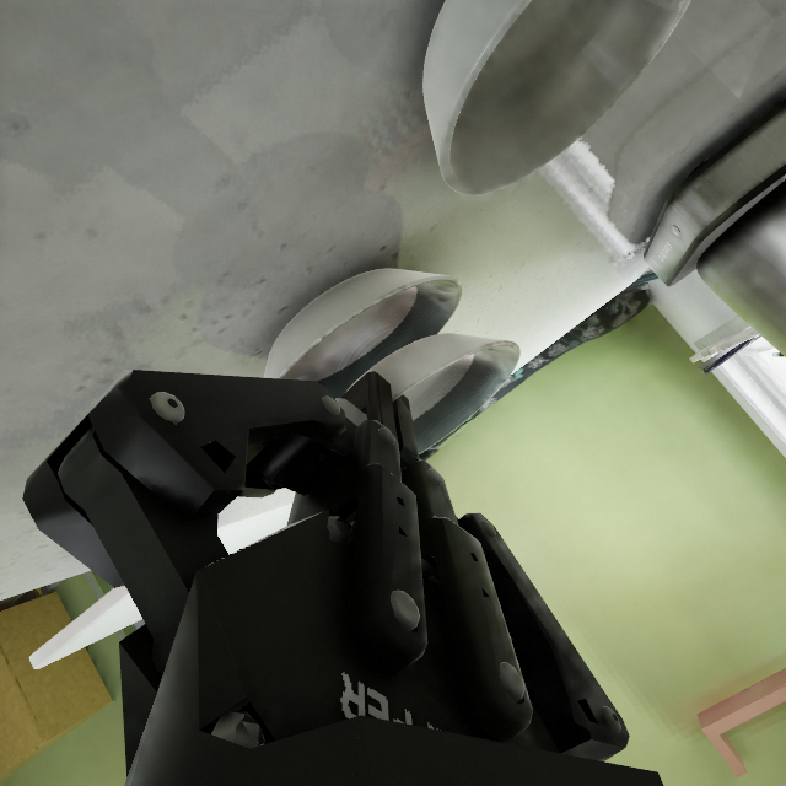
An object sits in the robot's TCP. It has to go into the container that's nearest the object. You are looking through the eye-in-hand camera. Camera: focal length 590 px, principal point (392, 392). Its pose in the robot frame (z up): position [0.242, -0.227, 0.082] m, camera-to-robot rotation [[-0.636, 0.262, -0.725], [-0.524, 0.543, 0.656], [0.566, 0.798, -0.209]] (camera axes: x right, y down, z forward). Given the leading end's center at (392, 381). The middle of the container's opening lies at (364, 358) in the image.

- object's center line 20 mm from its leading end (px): (422, 423)
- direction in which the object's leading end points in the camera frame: [-0.55, -0.78, 0.30]
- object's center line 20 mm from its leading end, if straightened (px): (423, 424)
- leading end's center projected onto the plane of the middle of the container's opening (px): (375, 356)
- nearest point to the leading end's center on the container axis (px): (382, 384)

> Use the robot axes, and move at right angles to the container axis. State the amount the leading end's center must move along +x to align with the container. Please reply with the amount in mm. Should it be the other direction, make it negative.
7

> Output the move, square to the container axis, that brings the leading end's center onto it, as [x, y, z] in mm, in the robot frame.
[6.9, -1.4, 0.0]

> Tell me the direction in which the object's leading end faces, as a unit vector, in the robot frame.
[-0.07, 0.07, -1.00]

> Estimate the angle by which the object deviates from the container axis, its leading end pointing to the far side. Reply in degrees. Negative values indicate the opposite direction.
6

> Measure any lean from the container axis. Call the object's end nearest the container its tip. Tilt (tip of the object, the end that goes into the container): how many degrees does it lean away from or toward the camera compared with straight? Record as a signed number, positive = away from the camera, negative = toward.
6°

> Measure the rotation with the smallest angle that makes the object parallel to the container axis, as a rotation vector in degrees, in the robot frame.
[-4, -4, 0]

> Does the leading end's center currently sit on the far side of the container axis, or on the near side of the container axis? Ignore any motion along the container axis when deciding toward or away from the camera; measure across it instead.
far side
